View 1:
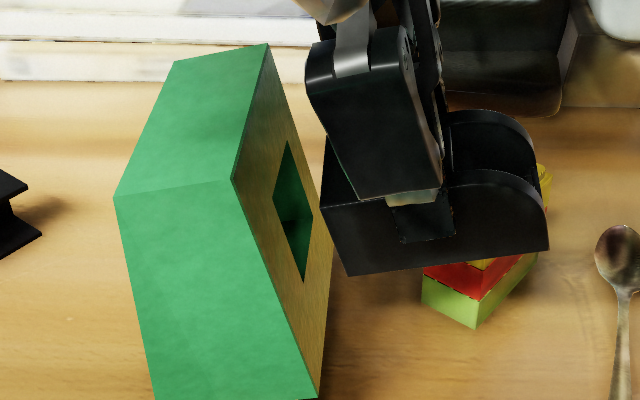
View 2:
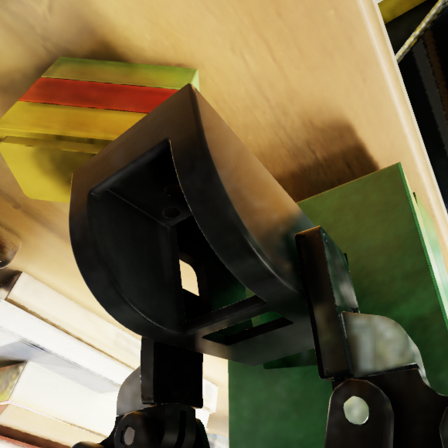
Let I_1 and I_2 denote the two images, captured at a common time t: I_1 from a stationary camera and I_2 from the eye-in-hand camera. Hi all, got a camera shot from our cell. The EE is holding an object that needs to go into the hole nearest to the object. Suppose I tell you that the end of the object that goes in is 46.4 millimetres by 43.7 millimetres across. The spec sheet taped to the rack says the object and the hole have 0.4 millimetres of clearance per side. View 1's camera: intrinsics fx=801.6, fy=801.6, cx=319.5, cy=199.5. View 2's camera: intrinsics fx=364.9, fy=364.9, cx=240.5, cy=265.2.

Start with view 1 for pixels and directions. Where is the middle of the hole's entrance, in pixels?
[294, 208]

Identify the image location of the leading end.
[335, 204]

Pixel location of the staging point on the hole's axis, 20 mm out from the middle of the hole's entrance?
[340, 201]

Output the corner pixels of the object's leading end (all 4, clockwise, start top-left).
[324, 129], [349, 199], [346, 278], [318, 209]

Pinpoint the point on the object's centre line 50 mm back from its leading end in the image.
[456, 187]

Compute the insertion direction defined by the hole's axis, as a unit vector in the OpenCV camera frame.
[-0.97, 0.14, 0.22]

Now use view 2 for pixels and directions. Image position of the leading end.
[287, 300]

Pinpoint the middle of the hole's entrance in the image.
[305, 313]

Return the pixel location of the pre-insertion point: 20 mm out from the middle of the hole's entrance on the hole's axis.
[283, 299]

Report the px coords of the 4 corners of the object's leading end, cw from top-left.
[233, 275], [320, 230], [359, 333], [252, 373]

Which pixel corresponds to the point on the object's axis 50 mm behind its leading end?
[211, 248]

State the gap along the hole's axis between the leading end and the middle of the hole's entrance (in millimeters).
17.7 mm

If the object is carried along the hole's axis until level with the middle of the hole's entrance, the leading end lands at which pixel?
[306, 312]

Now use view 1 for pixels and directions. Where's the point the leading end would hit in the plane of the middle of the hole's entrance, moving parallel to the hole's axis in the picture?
[294, 210]

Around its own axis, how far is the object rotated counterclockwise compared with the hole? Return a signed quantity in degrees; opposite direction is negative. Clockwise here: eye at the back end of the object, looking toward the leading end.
10

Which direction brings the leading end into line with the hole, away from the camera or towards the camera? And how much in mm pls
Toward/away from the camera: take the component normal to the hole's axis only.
Away, 0.4 mm

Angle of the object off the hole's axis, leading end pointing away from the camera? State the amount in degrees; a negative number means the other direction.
1

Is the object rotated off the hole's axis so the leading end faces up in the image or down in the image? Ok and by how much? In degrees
Up, 1°

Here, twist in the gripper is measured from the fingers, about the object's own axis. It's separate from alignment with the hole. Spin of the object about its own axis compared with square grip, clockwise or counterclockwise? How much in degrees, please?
Counterclockwise, 9°
